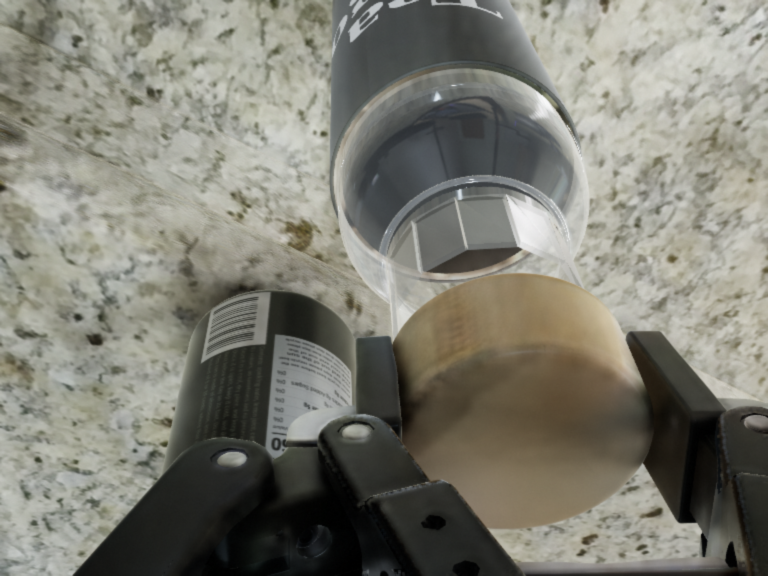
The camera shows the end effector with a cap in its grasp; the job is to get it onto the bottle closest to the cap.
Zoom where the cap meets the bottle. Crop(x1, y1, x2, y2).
crop(270, 226, 620, 576)
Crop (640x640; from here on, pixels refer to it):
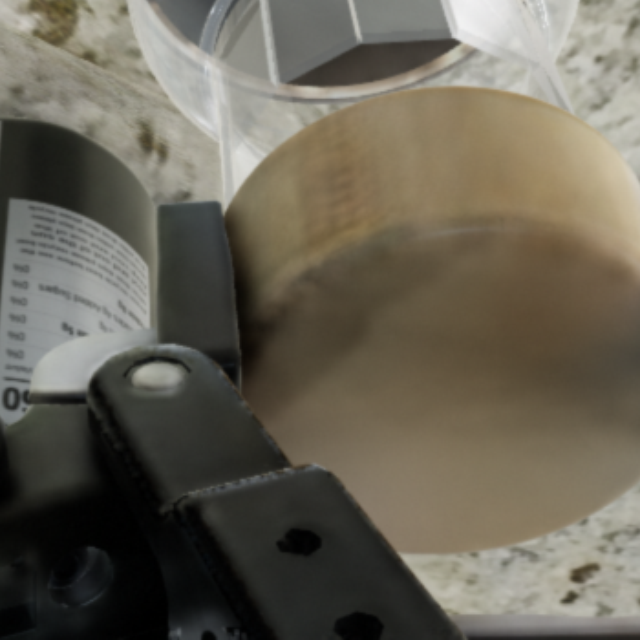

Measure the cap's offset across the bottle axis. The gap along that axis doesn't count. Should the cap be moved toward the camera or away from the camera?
toward the camera

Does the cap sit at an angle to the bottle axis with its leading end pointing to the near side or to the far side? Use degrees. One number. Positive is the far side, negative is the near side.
1

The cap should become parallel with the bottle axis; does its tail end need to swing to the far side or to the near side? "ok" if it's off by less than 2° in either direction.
ok

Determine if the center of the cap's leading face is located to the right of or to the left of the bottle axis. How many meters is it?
Right, 0.0010 m
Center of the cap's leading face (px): (428, 260)
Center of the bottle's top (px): (399, 178)
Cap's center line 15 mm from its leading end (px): (449, 354)
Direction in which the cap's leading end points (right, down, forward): [-0.03, -0.59, 0.81]
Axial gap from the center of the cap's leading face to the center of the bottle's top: 0.0127 m
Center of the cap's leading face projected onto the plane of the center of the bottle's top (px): (410, 189)
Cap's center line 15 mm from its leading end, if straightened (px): (452, 356)
